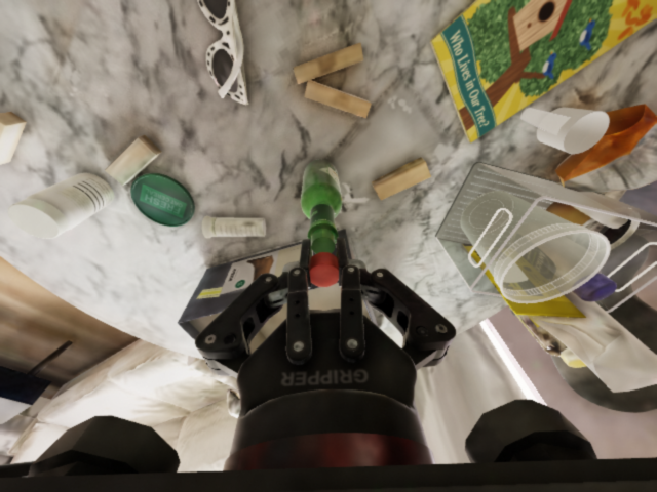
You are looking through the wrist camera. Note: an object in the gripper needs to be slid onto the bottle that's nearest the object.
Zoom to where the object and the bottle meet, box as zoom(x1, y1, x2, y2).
zoom(260, 210, 370, 320)
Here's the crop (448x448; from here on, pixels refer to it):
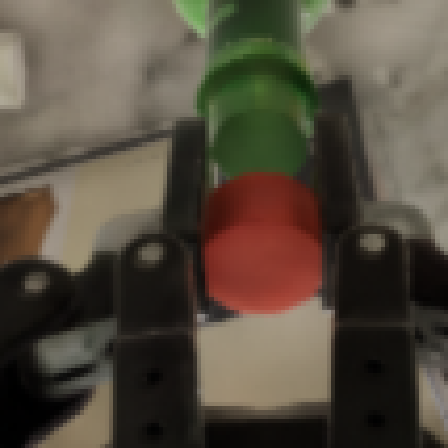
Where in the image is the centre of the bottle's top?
[259, 149]
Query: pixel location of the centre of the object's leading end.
[262, 220]
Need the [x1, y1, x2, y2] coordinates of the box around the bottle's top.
[211, 109, 306, 187]
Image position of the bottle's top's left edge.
[210, 151]
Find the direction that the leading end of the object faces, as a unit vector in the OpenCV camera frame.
[-0.03, -0.55, 0.83]
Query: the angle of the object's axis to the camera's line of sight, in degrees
38.0°
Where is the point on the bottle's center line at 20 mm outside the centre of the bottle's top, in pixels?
[260, 211]
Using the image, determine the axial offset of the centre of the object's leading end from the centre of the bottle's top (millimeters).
21.8 mm
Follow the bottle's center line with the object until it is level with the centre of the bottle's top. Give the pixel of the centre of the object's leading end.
[260, 152]
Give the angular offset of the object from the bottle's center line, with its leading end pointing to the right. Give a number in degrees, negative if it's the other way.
0.0
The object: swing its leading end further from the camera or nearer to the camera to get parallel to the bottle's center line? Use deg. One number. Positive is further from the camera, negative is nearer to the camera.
-2.9
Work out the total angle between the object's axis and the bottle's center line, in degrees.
2.9°
